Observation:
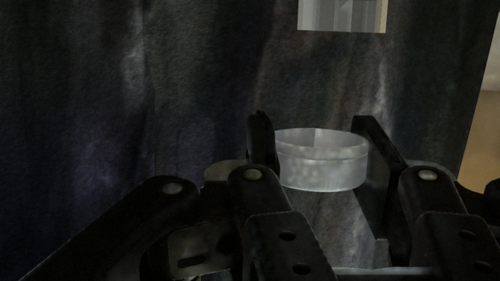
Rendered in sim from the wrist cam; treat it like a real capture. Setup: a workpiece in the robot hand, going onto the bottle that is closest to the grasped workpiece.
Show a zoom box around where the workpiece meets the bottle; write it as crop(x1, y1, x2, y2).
crop(220, 0, 460, 240)
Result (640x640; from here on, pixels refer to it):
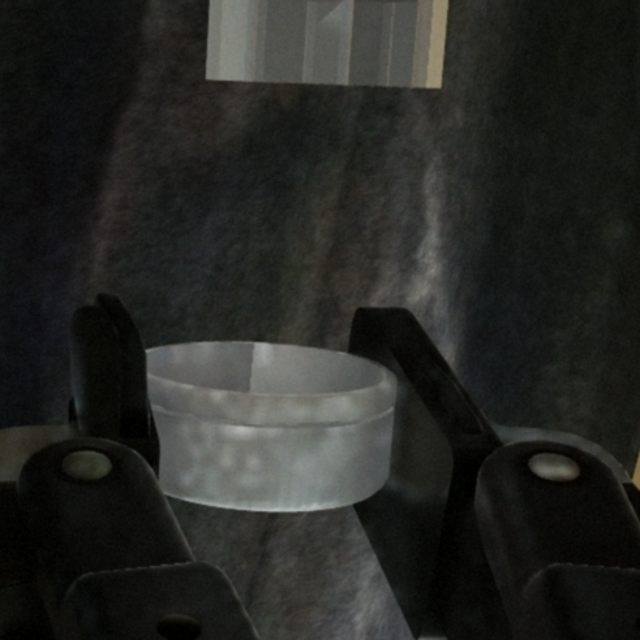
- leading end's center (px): [260, 366]
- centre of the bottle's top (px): [324, 84]
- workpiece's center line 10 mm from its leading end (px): [255, 456]
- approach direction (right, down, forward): [0.03, -0.98, -0.20]
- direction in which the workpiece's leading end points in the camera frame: [0.03, -0.98, -0.21]

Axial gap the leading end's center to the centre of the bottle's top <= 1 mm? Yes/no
no
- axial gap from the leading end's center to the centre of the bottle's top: 29.8 mm
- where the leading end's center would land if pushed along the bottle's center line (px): [278, 82]
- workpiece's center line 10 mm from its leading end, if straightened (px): [255, 456]
